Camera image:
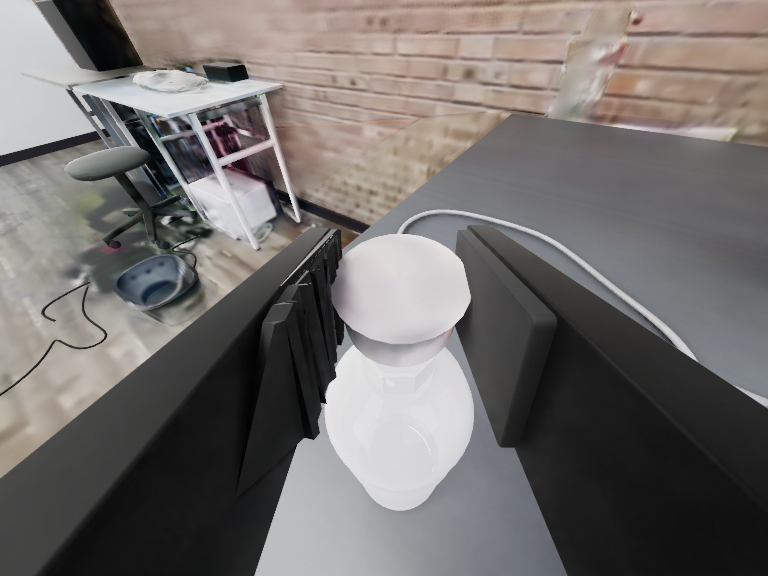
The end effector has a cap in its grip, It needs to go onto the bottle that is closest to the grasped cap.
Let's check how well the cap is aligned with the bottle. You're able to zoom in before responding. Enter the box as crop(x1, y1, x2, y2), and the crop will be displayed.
crop(290, 240, 470, 420)
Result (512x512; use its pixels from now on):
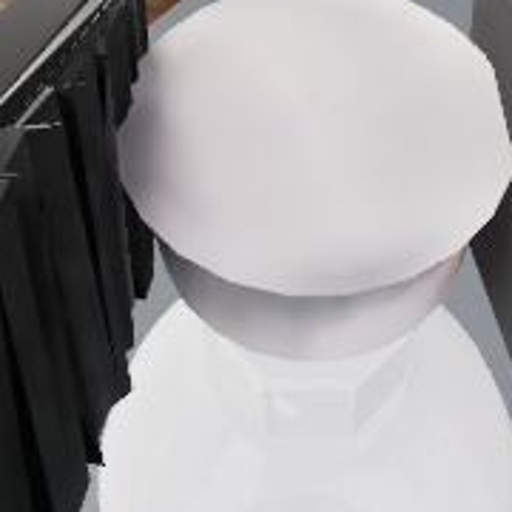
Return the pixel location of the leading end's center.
(310,215)
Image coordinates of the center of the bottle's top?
(306,291)
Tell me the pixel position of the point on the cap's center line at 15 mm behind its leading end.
(312,125)
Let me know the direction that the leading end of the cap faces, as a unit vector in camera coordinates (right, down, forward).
[0.03, 0.62, 0.79]
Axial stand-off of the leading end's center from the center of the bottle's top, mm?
15 mm
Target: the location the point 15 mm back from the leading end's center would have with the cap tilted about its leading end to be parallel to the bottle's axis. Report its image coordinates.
(310,115)
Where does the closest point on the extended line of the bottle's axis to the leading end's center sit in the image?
(306,213)
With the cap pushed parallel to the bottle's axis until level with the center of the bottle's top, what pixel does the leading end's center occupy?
(310,294)
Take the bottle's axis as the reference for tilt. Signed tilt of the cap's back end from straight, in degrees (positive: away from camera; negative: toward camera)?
-4.4°
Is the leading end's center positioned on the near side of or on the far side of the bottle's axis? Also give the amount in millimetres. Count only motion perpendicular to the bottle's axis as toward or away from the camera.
0 mm
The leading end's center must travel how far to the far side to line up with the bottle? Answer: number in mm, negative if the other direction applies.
0
